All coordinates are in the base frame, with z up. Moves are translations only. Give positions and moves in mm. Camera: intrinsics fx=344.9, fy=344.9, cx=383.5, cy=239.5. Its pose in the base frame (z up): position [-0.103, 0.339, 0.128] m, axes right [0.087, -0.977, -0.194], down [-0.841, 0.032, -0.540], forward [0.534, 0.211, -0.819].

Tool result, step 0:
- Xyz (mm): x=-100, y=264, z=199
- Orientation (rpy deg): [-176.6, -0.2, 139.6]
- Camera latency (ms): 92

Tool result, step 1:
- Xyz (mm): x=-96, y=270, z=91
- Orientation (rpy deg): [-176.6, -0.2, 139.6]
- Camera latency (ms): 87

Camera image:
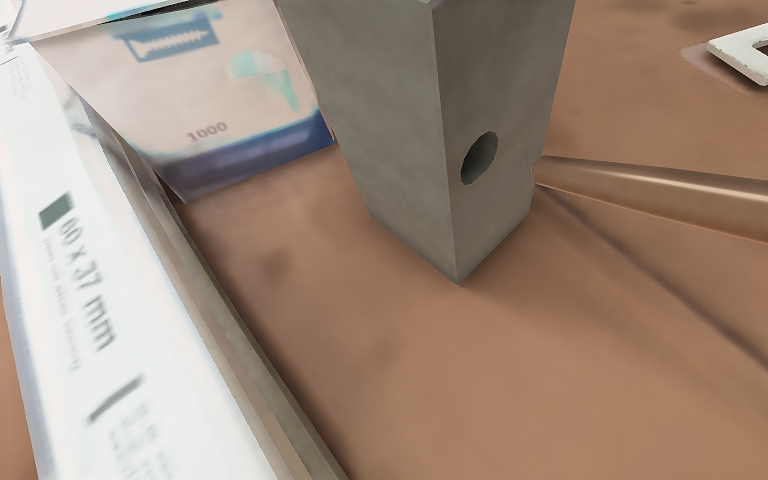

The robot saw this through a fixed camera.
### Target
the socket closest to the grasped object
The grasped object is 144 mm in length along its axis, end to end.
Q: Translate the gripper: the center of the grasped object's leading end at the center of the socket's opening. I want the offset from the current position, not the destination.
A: x=7, y=10, z=-3
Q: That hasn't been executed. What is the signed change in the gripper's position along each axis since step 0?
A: x=4, y=6, z=-108
